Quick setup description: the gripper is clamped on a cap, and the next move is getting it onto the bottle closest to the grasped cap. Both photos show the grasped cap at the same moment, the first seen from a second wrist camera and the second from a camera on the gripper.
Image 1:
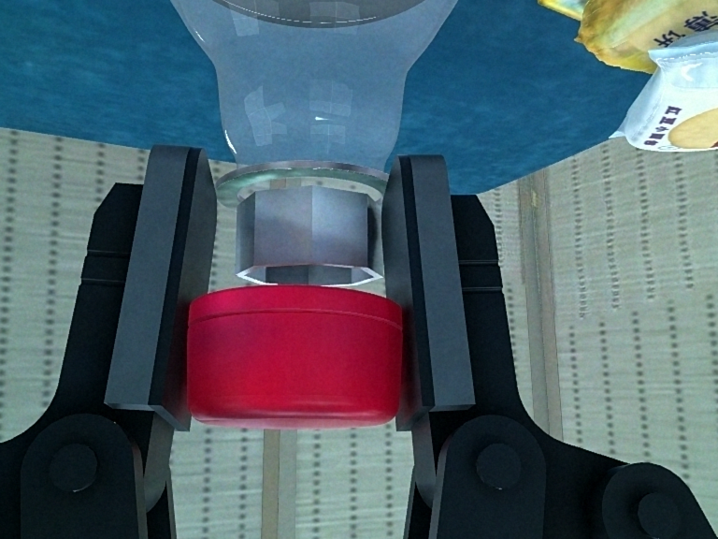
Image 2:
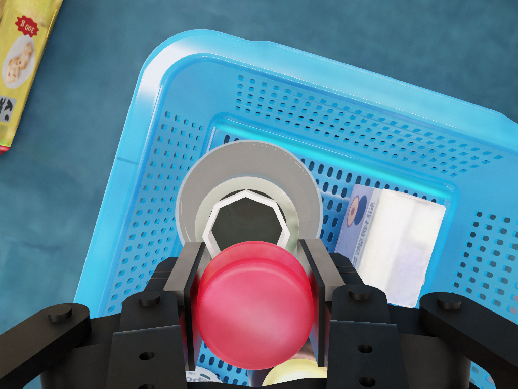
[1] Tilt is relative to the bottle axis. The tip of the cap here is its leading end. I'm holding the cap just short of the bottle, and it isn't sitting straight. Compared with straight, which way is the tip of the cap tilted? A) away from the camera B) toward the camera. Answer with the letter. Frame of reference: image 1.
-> A

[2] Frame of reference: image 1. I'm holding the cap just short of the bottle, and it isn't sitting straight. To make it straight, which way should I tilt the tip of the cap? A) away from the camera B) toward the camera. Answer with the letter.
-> B

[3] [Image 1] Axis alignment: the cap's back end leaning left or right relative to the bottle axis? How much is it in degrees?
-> Left, 1°

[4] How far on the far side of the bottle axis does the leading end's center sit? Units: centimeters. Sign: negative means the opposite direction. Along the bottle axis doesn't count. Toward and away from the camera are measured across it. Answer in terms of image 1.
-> -1.53

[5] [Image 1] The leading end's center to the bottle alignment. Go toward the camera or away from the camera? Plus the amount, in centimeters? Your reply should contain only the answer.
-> Away, 1.53 cm
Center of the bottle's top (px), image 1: (310, 276)
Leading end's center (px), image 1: (297, 311)
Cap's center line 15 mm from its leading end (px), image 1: (294, 416)
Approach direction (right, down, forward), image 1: [0.00, -0.98, 0.18]
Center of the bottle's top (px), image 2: (246, 235)
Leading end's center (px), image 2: (254, 294)
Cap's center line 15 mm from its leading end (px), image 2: (255, 316)
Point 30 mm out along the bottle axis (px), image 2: (243, 254)
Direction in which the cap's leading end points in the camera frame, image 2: [-0.02, -0.17, 0.99]
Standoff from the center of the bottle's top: 0.78 cm
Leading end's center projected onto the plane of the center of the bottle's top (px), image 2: (254, 287)
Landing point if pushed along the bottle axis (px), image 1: (298, 258)
